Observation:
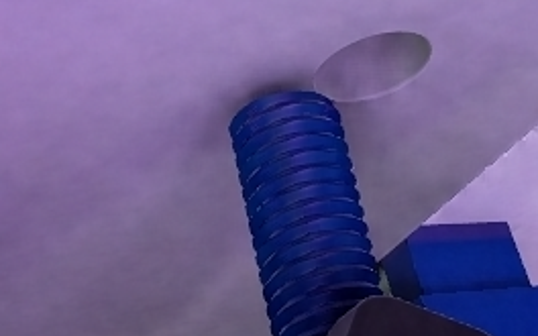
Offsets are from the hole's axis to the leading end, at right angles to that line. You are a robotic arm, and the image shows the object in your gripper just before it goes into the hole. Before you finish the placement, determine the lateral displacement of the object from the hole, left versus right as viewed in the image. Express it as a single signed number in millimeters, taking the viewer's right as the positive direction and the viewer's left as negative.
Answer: -7.4 mm

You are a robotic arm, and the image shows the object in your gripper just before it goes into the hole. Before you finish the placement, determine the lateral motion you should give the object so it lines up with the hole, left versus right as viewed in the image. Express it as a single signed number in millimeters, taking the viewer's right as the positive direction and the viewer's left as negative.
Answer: +7.4 mm

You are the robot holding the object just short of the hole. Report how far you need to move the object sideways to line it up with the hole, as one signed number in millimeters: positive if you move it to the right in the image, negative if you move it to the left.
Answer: +7.4 mm

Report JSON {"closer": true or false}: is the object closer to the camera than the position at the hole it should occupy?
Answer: {"closer": true}

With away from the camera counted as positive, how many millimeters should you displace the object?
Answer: 2.1 mm

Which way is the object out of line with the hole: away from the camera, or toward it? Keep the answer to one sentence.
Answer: It is out of line toward the camera.

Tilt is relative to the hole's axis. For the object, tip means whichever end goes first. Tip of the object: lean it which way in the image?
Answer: Left

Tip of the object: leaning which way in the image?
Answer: Right
